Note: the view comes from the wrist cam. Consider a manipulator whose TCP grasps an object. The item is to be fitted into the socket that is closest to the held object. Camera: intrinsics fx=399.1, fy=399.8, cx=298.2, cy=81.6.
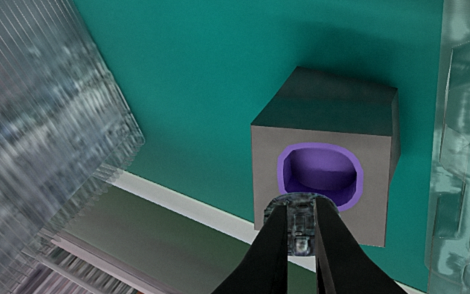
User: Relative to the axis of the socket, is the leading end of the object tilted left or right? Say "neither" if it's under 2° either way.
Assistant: left
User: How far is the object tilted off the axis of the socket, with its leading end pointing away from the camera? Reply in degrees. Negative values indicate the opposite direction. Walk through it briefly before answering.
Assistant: Leading end at [301, 224]
20 mm back along its center line: [301, 260]
If it were straight, that would be at [286, 269]
The difference has a component of 12.1 px closer to the camera
At about 3.05 px/mm, that's 12.1 / 3.05 = 4.0 mm
Its tail end leans asin(4.0 / 20) = 12° that way, so its leading end points farther from the camera
So: 12
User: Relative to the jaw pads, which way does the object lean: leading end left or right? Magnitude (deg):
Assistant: 0°
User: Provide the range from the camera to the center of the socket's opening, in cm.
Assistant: 15.7 cm
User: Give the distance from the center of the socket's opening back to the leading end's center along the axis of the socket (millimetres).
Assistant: 29.3
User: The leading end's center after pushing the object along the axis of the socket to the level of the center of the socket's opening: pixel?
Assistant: [316, 177]
